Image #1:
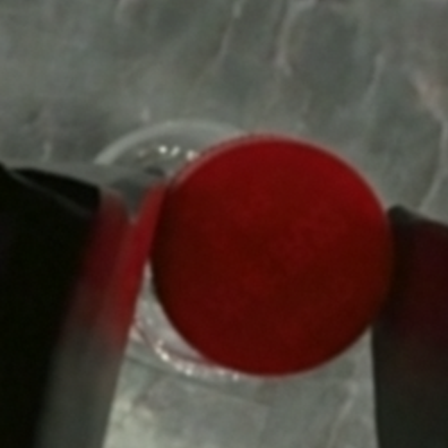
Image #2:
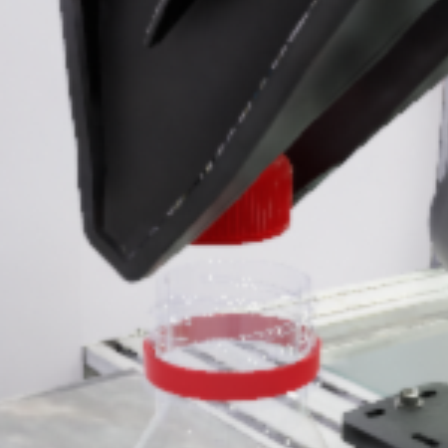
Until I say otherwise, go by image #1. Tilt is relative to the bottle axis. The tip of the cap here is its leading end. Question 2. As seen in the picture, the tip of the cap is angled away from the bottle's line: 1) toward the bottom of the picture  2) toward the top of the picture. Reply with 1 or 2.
2
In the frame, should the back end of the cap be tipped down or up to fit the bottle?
up
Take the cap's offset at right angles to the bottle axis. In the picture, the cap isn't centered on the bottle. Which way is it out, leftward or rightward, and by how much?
Rightward, 4.0 mm
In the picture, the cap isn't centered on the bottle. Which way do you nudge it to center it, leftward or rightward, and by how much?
Leftward, 4.0 mm
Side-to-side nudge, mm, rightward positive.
-4.0 mm
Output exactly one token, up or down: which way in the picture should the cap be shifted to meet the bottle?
down
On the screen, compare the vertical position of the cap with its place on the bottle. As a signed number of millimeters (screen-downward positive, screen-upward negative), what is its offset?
-7.7 mm
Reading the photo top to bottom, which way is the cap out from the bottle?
Toward the top
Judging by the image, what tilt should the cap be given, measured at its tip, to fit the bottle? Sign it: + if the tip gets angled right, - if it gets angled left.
-2°
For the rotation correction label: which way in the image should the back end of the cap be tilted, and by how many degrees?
Right, 2°
